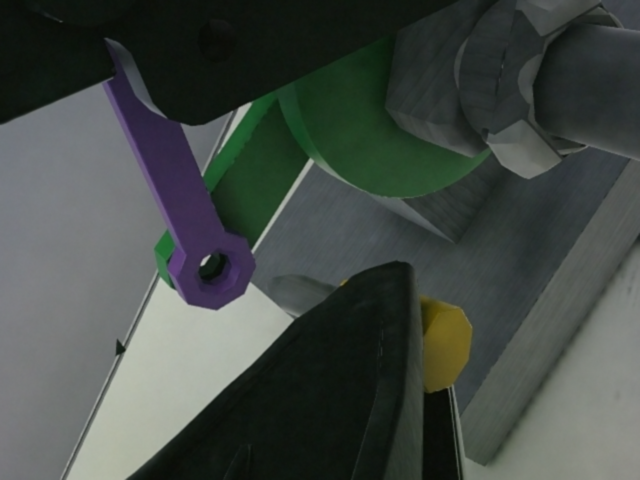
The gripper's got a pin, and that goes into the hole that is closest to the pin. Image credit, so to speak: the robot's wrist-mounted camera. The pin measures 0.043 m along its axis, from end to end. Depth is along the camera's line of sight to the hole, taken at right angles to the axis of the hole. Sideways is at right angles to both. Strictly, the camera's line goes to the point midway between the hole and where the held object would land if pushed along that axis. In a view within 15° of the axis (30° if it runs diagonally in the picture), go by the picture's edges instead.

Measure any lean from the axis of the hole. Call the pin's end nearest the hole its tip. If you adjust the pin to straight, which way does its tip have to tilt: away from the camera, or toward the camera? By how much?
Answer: Away from the camera, 3 degrees
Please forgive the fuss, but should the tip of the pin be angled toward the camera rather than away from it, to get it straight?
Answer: No
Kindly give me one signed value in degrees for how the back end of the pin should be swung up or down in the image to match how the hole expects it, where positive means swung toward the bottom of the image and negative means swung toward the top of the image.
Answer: +12°
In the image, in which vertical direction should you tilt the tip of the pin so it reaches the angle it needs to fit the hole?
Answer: Up
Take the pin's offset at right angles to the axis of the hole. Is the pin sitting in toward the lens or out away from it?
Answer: in
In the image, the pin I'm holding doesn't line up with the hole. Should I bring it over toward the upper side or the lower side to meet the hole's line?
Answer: lower
